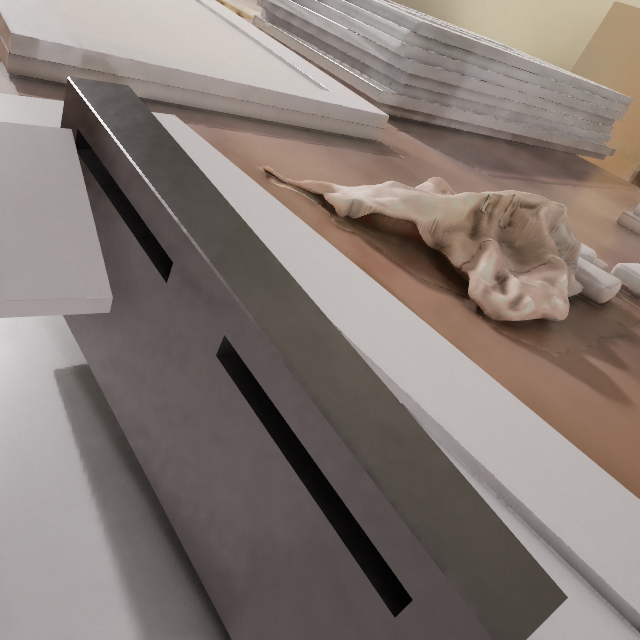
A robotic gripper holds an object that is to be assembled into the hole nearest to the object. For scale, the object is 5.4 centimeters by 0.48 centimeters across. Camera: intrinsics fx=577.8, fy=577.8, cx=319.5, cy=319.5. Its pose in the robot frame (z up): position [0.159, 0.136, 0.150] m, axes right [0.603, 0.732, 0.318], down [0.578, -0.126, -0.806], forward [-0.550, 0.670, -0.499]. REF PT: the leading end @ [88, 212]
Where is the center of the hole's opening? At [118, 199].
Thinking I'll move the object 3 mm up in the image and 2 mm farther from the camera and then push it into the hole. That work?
Not yet. Swing the object's back end 2° down in the image and 11° closer to the camera, pivoting on its leading end. Turn it 8° counterclockwise, as seen from its back end. Then make that move, and guide it straight in.

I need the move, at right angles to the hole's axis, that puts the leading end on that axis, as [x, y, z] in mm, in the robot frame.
[-2.8, 0.0, 1.8]

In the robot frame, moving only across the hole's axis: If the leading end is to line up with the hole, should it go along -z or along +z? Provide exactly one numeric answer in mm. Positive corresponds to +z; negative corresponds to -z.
2

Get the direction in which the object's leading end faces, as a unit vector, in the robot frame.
[0.19, 0.98, 0.06]

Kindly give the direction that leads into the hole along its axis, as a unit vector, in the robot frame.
[0.00, 1.00, 0.00]

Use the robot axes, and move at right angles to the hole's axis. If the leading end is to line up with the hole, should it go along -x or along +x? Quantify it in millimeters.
3 mm -x
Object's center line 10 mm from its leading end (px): [38, 210]
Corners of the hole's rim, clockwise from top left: [77, 128], [173, 262], [166, 283], [74, 148]
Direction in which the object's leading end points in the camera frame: [0.85, -0.06, 0.52]
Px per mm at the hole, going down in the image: 4.4
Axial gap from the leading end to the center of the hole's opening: 8 mm
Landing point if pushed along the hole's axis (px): [122, 212]
